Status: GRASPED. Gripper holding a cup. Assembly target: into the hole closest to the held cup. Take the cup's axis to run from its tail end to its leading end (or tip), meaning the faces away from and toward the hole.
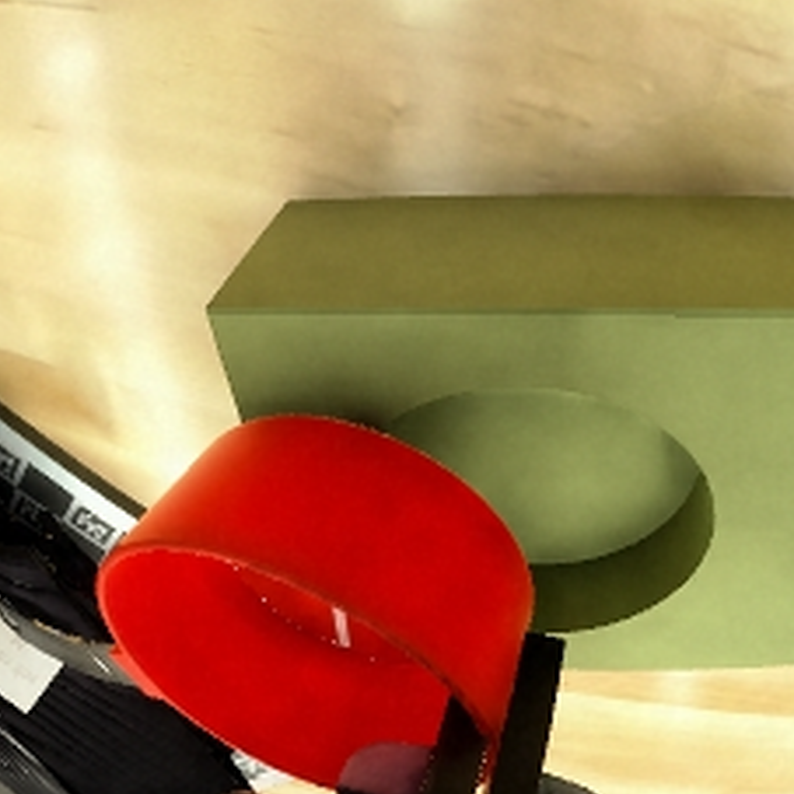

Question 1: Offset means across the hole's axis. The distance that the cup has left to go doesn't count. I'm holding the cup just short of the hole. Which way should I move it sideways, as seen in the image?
Right.

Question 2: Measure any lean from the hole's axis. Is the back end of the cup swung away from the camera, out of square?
No

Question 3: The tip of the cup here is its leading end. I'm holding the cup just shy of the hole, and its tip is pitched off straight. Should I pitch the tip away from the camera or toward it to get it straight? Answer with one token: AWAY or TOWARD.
TOWARD

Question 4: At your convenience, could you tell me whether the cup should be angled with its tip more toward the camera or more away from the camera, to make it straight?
Toward

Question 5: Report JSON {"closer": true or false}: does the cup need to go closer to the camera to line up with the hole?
{"closer": true}

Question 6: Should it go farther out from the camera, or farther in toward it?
Farther in toward the camera, 6.5 mm.

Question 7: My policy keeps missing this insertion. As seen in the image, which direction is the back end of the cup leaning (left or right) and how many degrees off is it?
Left, 9.2 degrees

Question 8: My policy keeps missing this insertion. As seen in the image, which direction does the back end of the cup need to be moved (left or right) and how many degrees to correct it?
Right, 9.2 degrees
